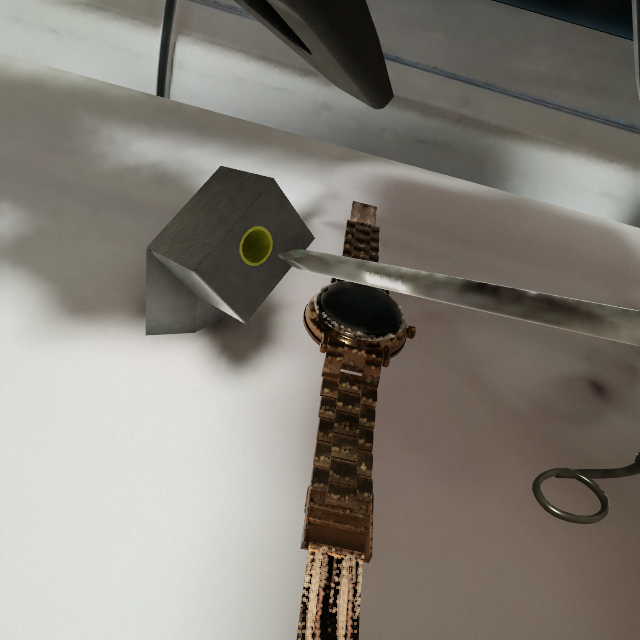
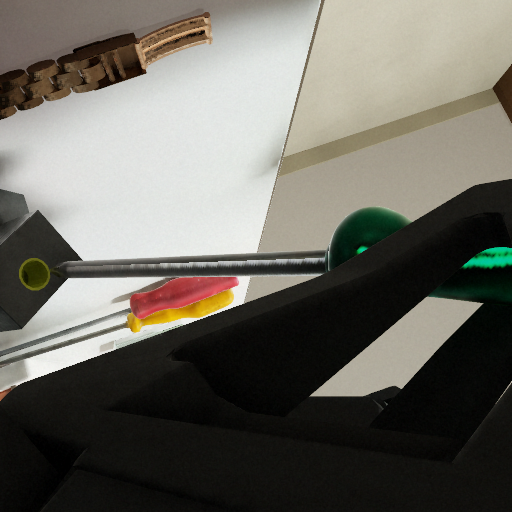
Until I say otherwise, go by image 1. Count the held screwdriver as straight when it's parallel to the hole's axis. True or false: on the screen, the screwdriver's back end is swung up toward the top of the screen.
True
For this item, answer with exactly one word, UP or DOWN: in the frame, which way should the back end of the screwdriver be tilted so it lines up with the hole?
DOWN
